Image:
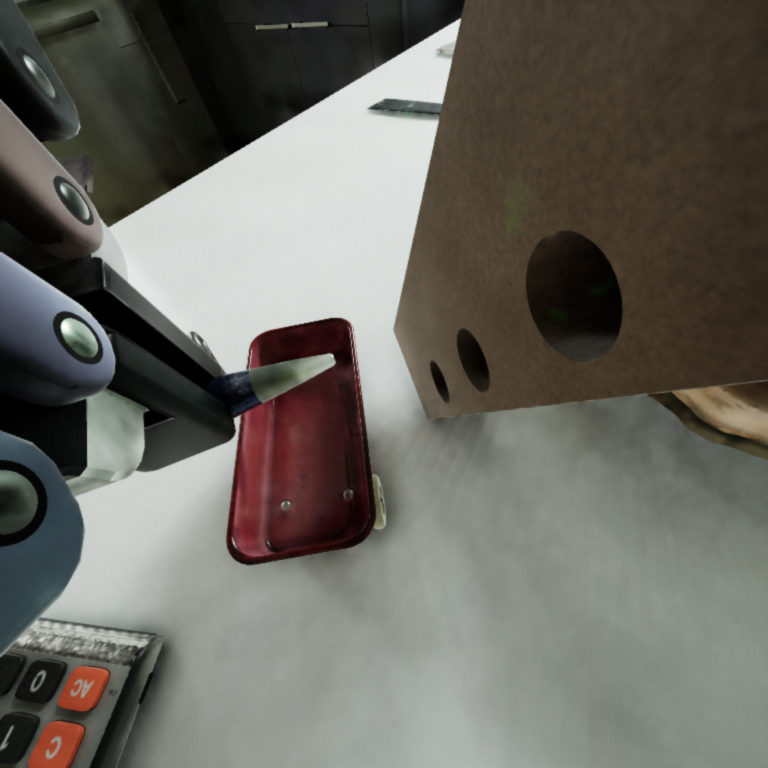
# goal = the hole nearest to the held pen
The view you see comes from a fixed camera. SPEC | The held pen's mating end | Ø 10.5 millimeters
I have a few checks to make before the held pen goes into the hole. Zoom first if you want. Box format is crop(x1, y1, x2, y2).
crop(190, 170, 560, 540)
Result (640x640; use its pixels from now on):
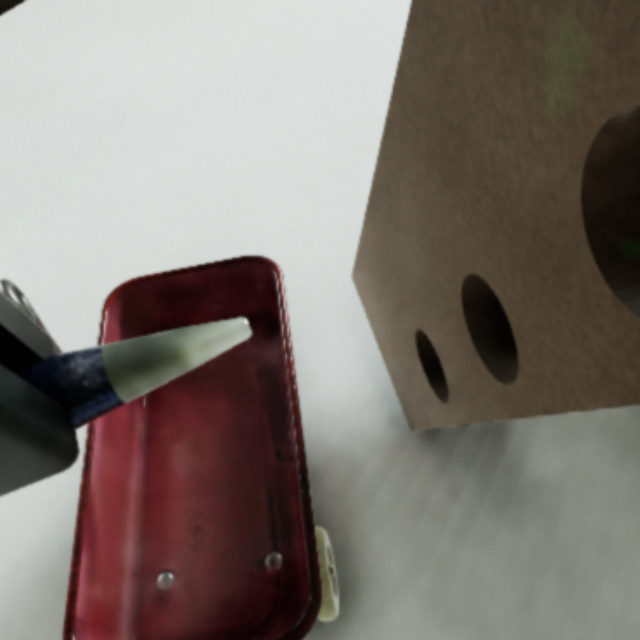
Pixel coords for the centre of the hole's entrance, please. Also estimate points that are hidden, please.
x=487, y=330
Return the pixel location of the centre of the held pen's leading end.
x=249, y=326
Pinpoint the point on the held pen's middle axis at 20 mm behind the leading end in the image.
x=109, y=376
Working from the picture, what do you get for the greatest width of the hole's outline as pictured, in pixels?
118 px
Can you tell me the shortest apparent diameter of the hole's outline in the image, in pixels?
41 px
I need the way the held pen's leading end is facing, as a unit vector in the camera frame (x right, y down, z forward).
[0.94, -0.34, 0.07]
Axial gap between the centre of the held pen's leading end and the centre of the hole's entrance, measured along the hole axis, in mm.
30.3 mm
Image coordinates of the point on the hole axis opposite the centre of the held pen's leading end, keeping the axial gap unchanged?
x=278, y=407
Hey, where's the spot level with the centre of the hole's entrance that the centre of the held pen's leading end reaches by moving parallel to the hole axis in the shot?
x=452, y=253
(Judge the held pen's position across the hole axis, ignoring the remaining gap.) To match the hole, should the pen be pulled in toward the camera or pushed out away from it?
Pulled in
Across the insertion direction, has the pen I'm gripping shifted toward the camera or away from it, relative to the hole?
It has shifted away from the camera.
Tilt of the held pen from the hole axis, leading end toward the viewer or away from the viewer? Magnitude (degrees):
Toward, 0.2°
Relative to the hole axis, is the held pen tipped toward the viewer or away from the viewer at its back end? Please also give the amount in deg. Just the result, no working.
Away, 0.2°
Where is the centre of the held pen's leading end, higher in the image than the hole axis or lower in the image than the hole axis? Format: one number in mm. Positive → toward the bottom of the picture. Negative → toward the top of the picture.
-11.6
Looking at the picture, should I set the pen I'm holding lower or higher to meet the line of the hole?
lower
